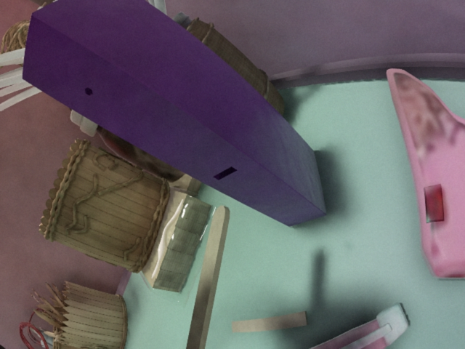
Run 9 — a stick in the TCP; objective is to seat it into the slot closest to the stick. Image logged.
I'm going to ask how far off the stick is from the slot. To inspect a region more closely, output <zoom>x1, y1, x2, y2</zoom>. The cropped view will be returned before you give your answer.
<zoom>120, 120, 290, 290</zoom>
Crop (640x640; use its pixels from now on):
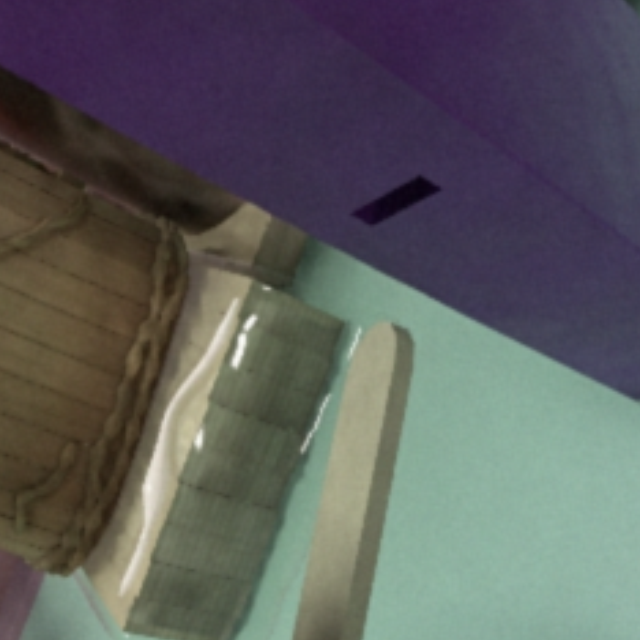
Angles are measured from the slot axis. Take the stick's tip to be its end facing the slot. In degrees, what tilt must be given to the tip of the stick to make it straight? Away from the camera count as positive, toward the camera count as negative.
+6°
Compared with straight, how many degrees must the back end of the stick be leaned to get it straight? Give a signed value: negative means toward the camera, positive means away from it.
-6°
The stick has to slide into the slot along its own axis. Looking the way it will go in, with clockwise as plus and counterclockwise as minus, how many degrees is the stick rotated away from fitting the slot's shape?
-13°
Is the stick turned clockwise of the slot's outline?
No.
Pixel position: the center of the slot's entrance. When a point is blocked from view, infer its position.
(394, 202)
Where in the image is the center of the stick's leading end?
(387, 324)
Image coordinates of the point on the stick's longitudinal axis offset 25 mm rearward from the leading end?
(336, 581)
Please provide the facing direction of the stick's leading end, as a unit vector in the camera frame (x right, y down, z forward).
[0.17, -0.87, 0.47]
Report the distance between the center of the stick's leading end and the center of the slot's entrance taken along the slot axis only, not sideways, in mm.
14.4 mm
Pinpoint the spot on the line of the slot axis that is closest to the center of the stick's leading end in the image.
(385, 324)
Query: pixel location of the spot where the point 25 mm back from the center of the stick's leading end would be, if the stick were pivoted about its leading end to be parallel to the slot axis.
(370, 583)
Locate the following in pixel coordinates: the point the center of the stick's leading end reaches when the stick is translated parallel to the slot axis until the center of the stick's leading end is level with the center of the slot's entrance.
(397, 201)
